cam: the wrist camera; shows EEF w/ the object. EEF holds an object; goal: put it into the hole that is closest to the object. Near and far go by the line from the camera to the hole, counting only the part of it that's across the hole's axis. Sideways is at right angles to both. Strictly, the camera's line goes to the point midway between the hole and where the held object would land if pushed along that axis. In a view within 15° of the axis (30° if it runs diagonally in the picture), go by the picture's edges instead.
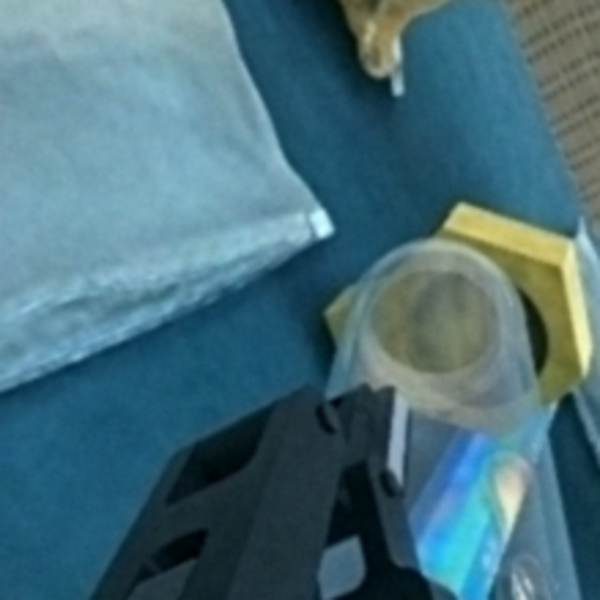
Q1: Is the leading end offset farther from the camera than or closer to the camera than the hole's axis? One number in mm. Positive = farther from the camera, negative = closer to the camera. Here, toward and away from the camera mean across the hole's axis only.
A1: -7
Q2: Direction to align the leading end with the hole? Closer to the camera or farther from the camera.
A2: Farther
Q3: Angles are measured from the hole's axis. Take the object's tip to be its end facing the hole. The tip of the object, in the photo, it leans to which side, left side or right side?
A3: left
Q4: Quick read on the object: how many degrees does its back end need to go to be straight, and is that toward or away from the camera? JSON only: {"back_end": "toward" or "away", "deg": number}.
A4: {"back_end": "away", "deg": 7}
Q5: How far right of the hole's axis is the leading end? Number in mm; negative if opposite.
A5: -20
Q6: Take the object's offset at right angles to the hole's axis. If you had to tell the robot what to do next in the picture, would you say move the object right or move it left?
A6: I'd say move it right.
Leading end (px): [435, 311]
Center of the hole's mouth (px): [474, 342]
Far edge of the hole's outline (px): [442, 396]
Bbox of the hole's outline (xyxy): [403, 270, 547, 407]
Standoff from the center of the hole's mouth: 7 mm
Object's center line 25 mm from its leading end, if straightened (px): [419, 338]
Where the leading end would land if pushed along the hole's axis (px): [440, 304]
